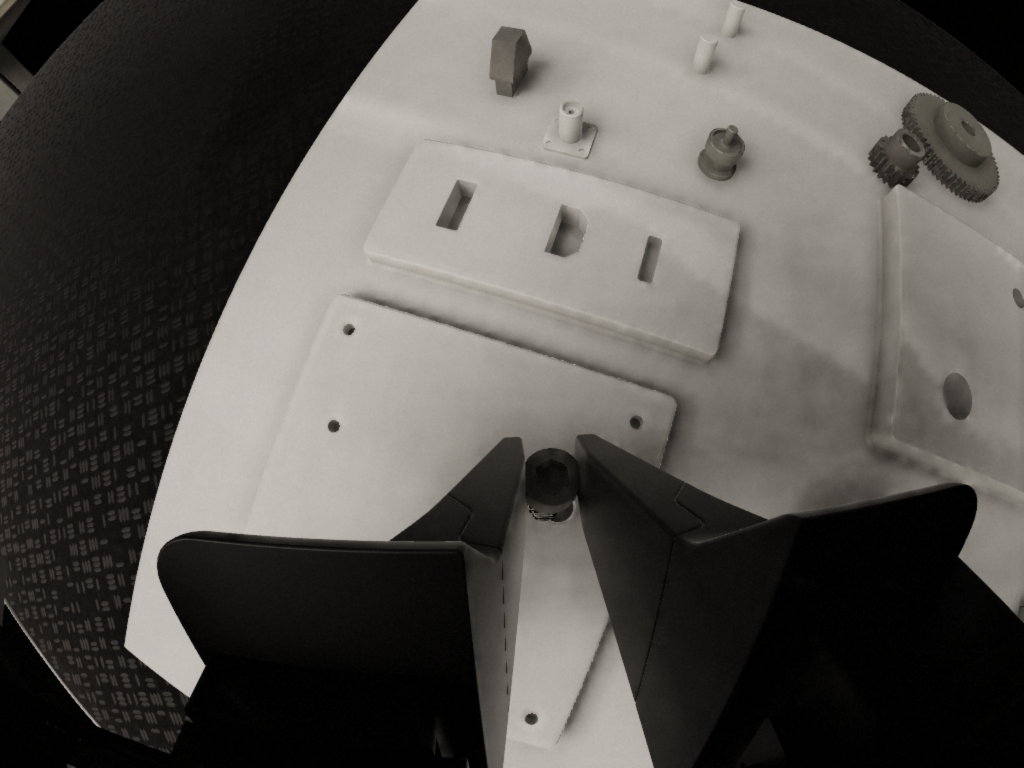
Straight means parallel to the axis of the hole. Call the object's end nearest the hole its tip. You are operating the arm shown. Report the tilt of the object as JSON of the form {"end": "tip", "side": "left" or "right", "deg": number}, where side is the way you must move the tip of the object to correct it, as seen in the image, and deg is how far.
{"end": "tip", "side": "right", "deg": 4}
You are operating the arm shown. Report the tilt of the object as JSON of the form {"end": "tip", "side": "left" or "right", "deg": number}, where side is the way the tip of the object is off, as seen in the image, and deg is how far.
{"end": "tip", "side": "left", "deg": 4}
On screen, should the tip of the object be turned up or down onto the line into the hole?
up
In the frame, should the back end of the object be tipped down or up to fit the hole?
down
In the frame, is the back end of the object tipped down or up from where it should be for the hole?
up
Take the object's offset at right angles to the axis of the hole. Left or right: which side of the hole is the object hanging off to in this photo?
left
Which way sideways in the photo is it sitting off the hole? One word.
left
